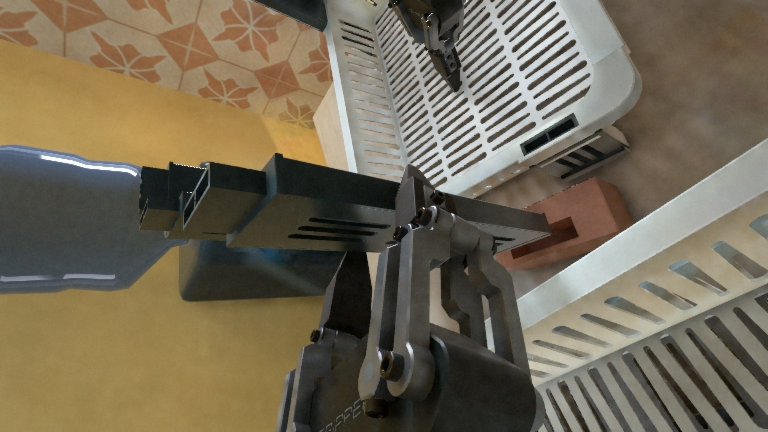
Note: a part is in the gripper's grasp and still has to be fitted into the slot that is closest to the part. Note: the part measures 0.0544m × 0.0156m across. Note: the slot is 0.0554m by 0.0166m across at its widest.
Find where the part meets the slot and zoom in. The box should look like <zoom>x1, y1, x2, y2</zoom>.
<zoom>310, 80, 640, 410</zoom>
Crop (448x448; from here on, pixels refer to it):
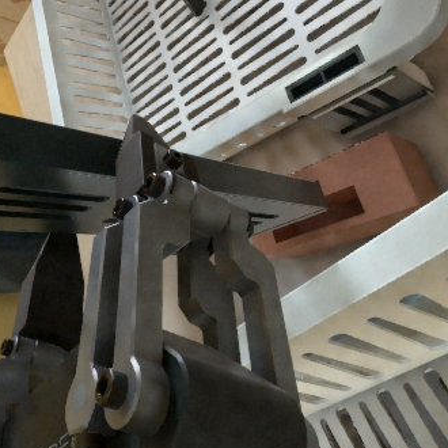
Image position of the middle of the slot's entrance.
(312, 215)
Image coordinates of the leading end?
(293, 214)
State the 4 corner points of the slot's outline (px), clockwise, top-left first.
(268, 218), (353, 184), (364, 212), (276, 243)
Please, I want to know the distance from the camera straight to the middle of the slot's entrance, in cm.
30.3 cm
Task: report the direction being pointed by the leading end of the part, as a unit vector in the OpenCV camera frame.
[0.77, 0.10, 0.63]
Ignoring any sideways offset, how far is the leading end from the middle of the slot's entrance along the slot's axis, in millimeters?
16.6 mm
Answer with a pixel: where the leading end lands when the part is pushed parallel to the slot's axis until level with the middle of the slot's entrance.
(307, 216)
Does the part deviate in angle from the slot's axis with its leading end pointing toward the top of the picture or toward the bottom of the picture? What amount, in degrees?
0°
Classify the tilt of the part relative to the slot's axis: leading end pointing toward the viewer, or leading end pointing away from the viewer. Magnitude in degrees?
Away, 1°
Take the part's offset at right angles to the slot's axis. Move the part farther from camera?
No
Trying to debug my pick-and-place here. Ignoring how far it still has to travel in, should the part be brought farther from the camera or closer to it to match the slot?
Closer
